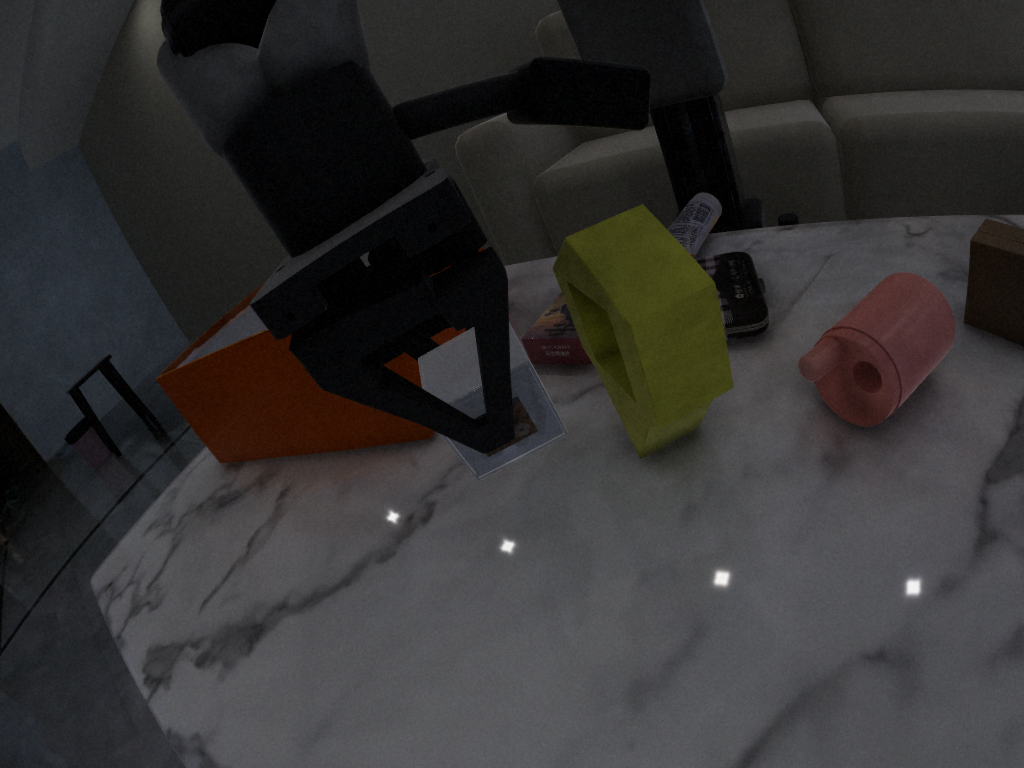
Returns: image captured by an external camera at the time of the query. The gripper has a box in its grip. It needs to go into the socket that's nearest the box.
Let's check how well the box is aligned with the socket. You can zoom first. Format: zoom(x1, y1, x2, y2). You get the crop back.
zoom(470, 200, 740, 470)
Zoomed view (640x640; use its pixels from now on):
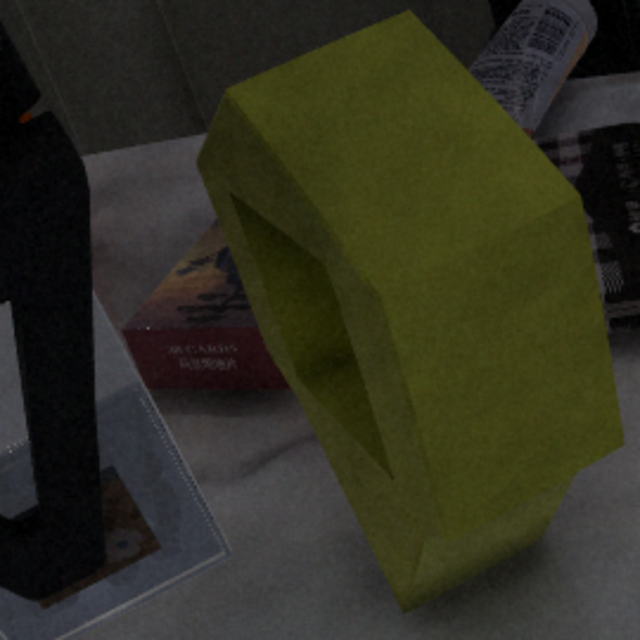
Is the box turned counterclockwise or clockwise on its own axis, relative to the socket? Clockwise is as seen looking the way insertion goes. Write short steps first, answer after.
Across its leading end, its midline runs from [106, 315] to [198, 486]
Matched to the socket, that would run from [103, 309] to [202, 493]
So it's rolled about 6° clockwise
Answer: clockwise
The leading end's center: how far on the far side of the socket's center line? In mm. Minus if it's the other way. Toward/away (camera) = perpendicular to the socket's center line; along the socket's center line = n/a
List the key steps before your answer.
Leading end at [155, 406], socket at [309, 329]
Gap along the axis ≈ 31.4 mm
Pushed straight in, it lands at [309, 329]
Its miss has a component of 0.3 px closer to the camera
Scale that way ≈ 1.22 px/mm
Offset = 0.3 / 1.22 = 0.2 mm
Answer: -0.2
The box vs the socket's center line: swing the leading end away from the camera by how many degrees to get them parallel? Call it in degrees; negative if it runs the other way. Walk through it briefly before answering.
If it were straight, the box would be seen about 86° from end-on
It's seen about 90° from end-on
Its rear end leans 90 - 86 = 4° farther from the camera, so its leading end points closer to the camera
Answer: 4
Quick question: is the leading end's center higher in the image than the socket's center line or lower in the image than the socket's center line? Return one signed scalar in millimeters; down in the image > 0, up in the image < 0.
0.0
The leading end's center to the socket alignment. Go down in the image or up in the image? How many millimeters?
0.0 mm
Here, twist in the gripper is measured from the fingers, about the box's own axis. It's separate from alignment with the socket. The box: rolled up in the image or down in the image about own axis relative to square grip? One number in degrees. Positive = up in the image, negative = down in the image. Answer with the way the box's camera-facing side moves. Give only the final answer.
-4
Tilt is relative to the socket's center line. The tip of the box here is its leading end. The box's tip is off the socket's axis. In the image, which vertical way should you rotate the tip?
Down
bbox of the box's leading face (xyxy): [78, 261, 235, 558]
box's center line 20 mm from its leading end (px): [57, 458]
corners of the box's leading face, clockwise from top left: [78, 261], [166, 424], [235, 558], [140, 381]
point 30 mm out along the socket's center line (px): [162, 402]
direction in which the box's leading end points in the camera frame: [0.88, -0.47, -0.06]
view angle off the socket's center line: 77 degrees
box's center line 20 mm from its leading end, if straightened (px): [55, 456]
